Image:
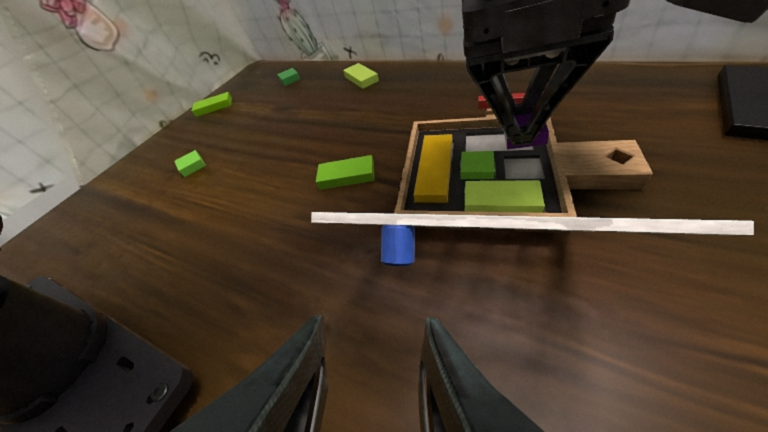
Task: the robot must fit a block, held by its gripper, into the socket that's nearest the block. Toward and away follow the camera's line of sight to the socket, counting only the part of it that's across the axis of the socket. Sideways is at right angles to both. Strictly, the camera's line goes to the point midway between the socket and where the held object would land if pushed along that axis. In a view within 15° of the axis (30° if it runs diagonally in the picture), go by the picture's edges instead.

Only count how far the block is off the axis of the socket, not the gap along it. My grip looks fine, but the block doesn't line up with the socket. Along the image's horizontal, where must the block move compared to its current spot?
To the right of it.
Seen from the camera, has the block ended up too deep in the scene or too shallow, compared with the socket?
Too shallow
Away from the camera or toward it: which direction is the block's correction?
Away from the camera.
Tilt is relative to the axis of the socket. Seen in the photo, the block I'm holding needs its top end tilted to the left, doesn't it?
No
